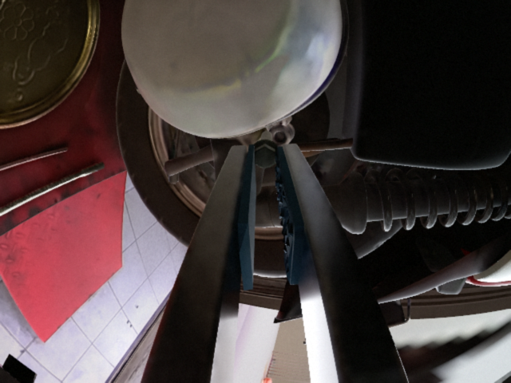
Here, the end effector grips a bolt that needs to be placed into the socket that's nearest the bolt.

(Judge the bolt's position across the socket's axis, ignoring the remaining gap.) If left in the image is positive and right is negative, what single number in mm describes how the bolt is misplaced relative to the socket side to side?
+3.5 mm
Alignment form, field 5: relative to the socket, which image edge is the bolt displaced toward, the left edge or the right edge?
Left edge
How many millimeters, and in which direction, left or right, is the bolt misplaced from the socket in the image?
3.5 mm, left
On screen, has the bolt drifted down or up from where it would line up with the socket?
Up
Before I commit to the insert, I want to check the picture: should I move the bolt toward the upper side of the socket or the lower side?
Move it toward the lower side in the picture.
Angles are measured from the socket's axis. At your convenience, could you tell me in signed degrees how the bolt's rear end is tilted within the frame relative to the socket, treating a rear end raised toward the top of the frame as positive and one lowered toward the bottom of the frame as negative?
-4°
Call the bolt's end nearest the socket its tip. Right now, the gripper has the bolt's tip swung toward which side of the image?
Left
